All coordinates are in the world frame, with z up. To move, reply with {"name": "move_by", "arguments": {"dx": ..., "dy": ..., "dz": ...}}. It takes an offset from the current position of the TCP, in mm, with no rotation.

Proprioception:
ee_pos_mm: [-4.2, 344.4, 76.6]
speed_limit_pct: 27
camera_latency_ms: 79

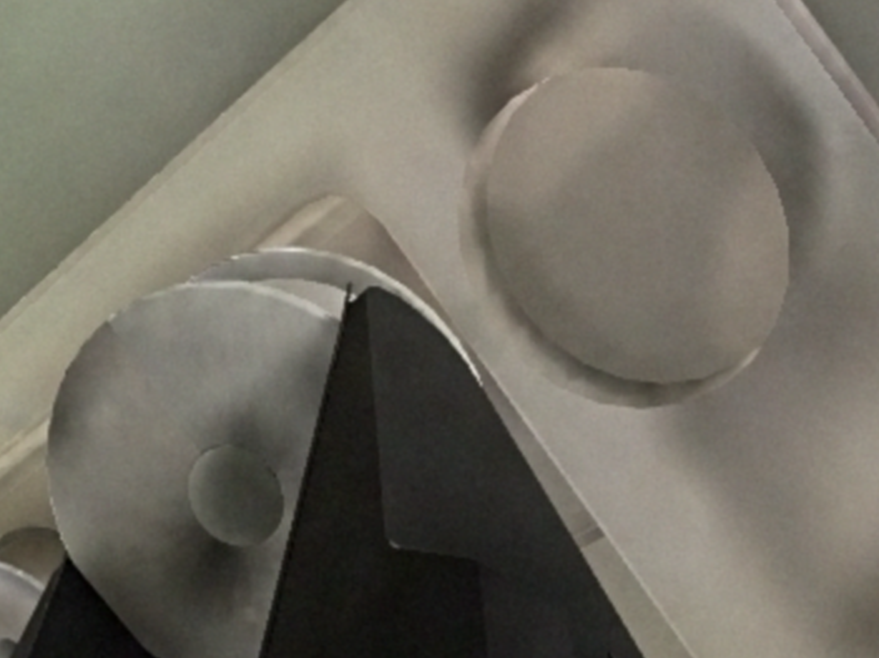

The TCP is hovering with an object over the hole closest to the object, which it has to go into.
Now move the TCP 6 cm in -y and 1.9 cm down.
{"name": "move_by", "arguments": {"dx": 0.0, "dy": -60.0, "dz": -19.0}}

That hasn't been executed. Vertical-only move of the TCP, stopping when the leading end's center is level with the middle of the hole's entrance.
{"name": "move_by", "arguments": {"dx": 0.0, "dy": 0.0, "dz": -33.0}}
